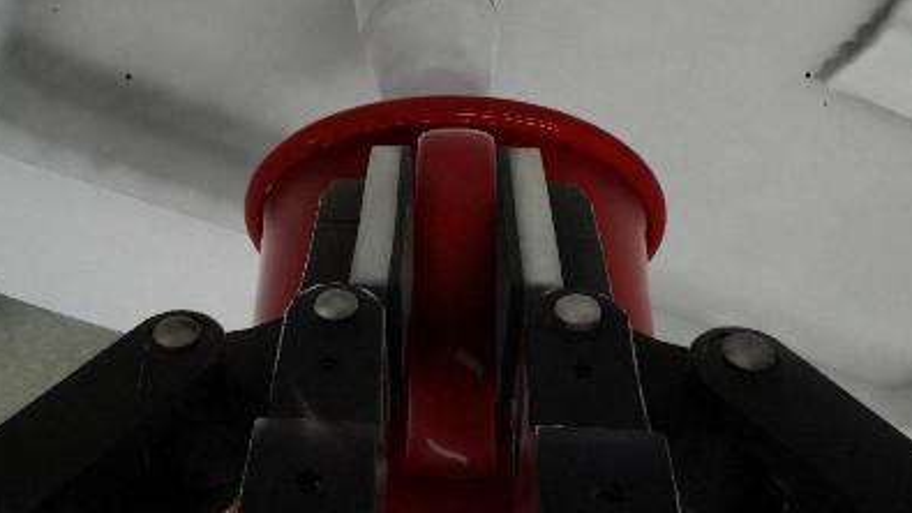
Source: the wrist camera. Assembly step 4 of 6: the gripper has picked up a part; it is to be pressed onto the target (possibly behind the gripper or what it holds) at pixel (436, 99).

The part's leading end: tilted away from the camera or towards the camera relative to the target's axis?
towards

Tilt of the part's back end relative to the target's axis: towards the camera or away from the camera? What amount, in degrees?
11° away

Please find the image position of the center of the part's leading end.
(450, 216)

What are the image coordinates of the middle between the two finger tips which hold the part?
(453, 201)

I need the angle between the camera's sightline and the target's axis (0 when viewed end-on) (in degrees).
40

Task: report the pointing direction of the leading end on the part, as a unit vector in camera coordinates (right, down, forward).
[0.06, -0.83, 0.56]

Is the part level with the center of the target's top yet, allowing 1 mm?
no

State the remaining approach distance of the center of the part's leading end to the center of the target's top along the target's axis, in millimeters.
40.9 mm

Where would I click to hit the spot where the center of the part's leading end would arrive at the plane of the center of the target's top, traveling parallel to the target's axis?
(437, 99)
